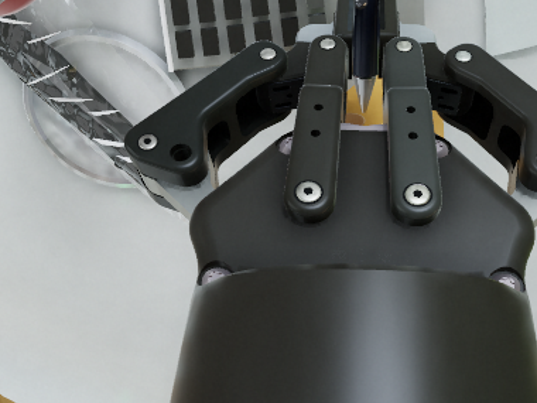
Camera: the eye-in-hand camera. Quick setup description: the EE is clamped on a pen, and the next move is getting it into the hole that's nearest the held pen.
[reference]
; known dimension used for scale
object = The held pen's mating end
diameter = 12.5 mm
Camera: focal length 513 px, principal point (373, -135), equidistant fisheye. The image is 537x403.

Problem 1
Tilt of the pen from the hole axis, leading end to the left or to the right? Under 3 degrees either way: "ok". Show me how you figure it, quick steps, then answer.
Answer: Leading end at (363, 112)
50 mm back along its center line: (366, 4)
If it were straight, that would be at (352, 5)
The difference has a component of 14.7 px to the right
At about 2.52 px/mm, that's 14.7 / 2.52 = 5.8 mm
Its back end leans asin(5.8 / 50) = 7° that way, so its leading end points to the left
Answer: left

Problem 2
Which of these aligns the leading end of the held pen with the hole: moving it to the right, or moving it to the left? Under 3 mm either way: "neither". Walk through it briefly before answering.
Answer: Leading end at (363, 112), hole at (347, 121)
Gap along the axis ≈ 5.9 mm
Pushed straight in, it lands at (364, 123)
Its miss has a component of 17.2 px to the right
Scale that way ≈ 2.31 px/mm
Offset = 17.2 / 2.31 = 7.4 mm
Answer: left

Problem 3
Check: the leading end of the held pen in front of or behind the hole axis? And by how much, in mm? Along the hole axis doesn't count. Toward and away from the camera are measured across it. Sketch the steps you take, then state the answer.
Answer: Leading end at (363, 112), hole at (347, 121)
Gap along the axis ≈ 5.9 mm
Pushed straight in, it lands at (364, 123)
Its miss has a component of 3.6 px toward the viewer
Scale that way ≈ 1.18 px/mm
Offset = 3.6 / 1.18 = 3.1 mm
Answer: in front, 3.1 mm
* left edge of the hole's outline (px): (330, 123)
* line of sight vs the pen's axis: 59 degrees
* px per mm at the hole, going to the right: 2.3
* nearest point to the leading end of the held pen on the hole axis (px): (346, 110)
